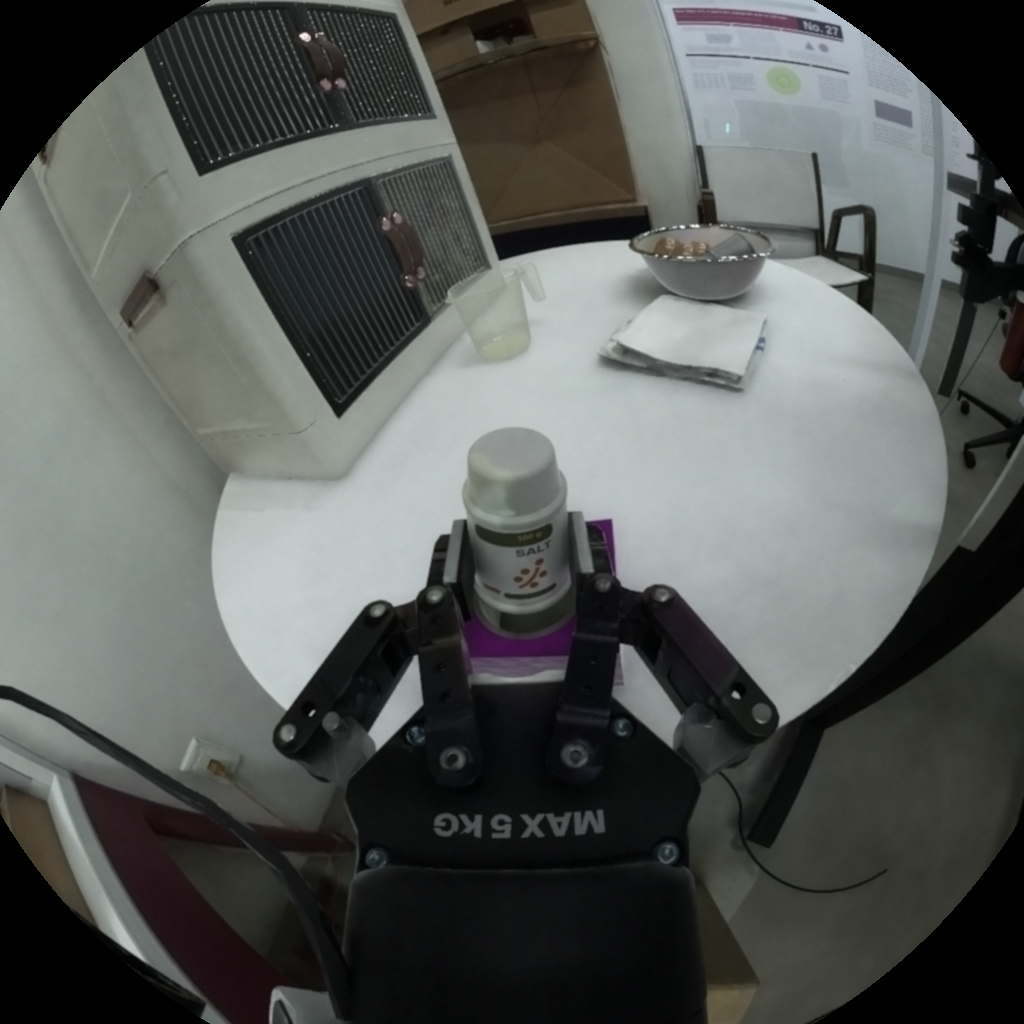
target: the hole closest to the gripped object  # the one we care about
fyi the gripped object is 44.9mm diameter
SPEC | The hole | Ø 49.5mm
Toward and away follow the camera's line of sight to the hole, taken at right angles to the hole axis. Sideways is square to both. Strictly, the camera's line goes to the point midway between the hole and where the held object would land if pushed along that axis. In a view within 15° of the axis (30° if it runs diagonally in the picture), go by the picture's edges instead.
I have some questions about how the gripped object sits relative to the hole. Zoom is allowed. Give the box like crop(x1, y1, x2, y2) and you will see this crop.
crop(290, 330, 640, 680)
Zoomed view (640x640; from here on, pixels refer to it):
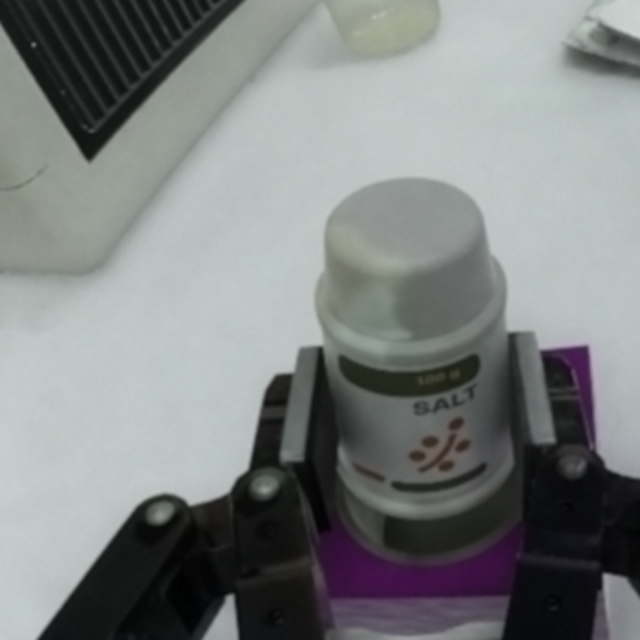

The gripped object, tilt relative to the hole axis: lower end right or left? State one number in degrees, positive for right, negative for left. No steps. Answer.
-12

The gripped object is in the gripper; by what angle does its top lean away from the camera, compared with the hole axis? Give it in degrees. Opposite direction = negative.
2

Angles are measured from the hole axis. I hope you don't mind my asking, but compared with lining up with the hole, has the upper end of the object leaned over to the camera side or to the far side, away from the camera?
Far side

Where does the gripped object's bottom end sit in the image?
(425, 444)

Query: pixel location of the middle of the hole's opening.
(435, 465)

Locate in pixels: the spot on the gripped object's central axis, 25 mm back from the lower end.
(419, 374)

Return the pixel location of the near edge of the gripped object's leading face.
(460, 515)

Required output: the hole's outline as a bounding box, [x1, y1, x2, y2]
[343, 386, 531, 554]

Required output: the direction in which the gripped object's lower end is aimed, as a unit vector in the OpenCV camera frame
[0.08, 0.73, 0.68]

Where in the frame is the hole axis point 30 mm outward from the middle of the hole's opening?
(402, 398)

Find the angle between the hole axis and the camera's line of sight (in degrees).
33

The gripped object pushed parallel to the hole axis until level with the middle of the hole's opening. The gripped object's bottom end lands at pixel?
(435, 464)

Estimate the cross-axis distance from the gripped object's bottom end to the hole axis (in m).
0.0004
